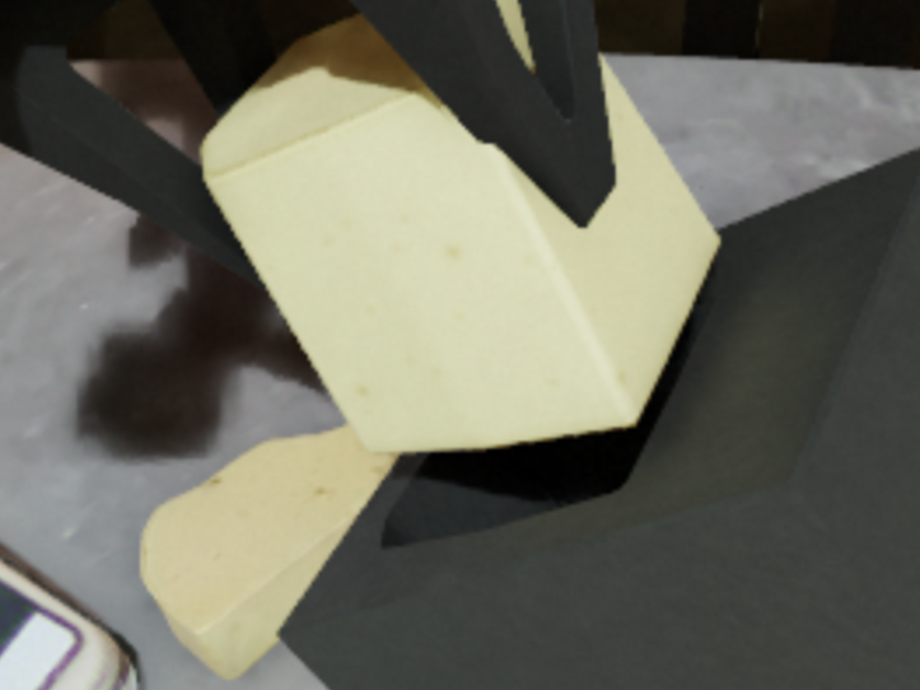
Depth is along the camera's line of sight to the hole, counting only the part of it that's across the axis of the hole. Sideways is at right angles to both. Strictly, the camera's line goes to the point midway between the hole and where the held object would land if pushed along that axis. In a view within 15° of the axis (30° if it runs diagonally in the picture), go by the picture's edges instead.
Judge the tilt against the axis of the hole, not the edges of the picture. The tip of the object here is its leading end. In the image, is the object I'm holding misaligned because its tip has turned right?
No

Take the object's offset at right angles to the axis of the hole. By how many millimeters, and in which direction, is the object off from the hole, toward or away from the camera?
3 mm away from the camera

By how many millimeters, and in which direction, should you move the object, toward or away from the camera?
3 mm toward the camera

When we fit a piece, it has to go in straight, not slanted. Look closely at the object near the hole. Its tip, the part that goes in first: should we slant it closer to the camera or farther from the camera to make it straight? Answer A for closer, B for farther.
A

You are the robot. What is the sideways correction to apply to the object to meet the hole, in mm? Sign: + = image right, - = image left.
-7 mm

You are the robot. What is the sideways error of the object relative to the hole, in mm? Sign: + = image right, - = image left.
+7 mm

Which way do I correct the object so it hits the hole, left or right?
left
